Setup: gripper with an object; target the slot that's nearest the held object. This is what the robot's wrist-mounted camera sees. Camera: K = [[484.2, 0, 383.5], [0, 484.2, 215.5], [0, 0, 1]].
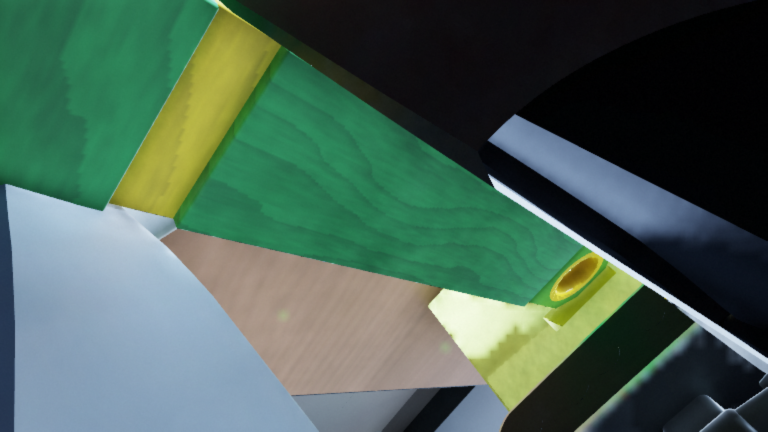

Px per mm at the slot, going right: 2.9
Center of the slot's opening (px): (578, 295)
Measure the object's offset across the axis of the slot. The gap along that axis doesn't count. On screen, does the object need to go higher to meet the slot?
No
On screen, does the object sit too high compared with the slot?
Yes
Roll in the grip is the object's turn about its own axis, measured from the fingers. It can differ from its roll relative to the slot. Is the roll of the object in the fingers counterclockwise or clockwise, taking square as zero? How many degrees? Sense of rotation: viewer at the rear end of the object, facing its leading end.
Clockwise, 1.3 deg
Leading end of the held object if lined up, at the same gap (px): (575, 293)
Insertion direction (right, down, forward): [0.61, 0.31, 0.73]
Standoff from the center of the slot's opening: 0.0034 m
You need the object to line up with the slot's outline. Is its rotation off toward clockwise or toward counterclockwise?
It's off toward clockwise.
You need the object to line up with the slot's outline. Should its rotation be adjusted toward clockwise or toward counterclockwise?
It should be adjusted toward counterclockwise.
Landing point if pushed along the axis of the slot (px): (587, 278)
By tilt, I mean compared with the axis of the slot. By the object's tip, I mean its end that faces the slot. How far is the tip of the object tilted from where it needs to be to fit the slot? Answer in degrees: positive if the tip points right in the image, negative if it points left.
+2.8°
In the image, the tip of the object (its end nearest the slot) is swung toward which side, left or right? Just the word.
right
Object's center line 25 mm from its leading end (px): (557, 265)
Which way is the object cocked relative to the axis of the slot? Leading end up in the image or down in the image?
Up
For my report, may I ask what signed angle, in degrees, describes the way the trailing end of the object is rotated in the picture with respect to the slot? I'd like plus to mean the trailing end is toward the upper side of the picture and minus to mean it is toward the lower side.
-4.2°
